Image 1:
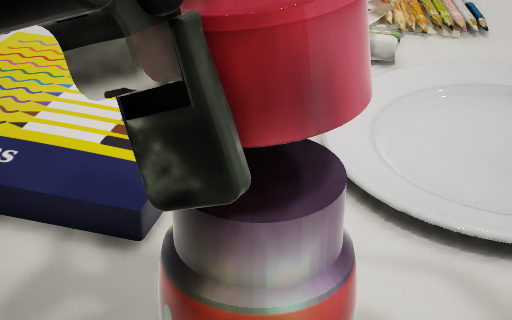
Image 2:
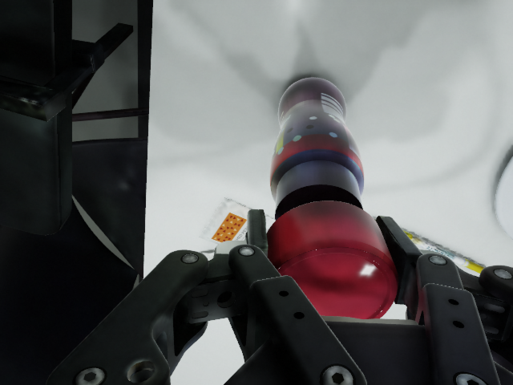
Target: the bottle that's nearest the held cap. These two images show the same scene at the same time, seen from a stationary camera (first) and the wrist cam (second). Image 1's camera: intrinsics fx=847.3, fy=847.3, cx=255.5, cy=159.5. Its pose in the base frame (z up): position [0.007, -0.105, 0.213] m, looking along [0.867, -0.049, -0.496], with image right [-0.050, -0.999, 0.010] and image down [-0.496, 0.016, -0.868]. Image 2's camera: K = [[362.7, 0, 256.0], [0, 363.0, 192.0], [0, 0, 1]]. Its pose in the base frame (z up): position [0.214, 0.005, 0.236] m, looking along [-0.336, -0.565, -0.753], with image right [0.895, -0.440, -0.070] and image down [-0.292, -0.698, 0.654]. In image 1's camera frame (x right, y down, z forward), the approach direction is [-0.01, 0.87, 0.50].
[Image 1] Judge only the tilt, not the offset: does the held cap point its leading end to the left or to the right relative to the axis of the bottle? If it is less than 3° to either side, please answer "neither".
Right

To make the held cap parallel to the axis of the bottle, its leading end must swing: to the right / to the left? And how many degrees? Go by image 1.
7.0° left

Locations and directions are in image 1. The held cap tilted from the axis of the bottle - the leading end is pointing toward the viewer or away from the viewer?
Toward

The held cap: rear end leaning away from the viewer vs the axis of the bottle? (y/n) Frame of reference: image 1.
Yes
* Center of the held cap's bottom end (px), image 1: (259, 101)
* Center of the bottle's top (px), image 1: (259, 171)
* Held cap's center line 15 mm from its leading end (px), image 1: (252, 37)
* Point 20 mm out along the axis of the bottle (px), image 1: (260, 94)
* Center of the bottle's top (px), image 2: (318, 218)
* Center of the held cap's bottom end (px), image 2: (321, 248)
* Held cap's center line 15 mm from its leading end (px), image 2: (325, 272)
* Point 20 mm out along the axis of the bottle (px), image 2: (321, 251)
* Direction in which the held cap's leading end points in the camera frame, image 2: [0.04, -0.54, 0.84]
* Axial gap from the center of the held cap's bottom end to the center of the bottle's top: 18.5 mm
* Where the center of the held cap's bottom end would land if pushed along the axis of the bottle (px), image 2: (318, 218)
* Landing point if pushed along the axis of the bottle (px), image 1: (258, 171)
